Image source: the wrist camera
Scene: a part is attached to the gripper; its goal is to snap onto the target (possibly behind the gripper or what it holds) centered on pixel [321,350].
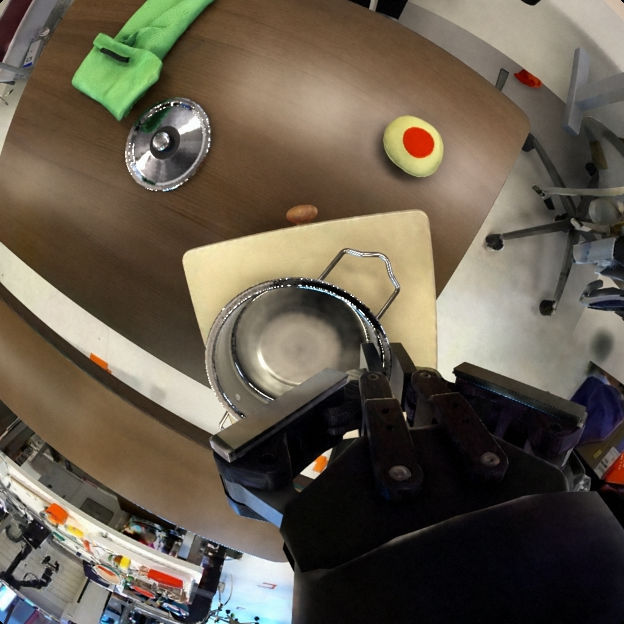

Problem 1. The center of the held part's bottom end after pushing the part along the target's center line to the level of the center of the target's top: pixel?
(300, 347)

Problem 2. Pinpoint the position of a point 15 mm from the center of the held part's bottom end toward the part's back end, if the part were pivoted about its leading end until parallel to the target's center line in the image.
(298, 360)

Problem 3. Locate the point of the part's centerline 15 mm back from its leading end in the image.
(298, 360)

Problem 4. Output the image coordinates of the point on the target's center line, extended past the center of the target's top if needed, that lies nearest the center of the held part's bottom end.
(321, 352)

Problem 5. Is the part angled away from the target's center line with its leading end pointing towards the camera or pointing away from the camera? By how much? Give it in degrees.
0 deg

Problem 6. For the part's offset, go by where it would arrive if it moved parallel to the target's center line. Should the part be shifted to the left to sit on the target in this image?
No

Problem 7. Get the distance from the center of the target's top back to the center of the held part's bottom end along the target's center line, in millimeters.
2.5

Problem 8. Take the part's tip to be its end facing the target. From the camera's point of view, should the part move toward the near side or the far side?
Toward the far side.

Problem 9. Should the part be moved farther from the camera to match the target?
Yes

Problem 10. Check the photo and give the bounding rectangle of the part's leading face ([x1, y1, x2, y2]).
[232, 280, 369, 405]

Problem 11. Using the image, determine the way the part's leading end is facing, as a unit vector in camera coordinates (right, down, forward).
[0.03, -0.30, 0.95]

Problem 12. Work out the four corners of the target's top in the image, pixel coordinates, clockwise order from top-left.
(178, 254), (428, 209), (436, 423), (240, 448)

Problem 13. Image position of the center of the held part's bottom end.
(300, 348)

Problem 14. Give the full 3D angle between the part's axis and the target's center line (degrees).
0

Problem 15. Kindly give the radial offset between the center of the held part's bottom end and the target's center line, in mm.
12.9
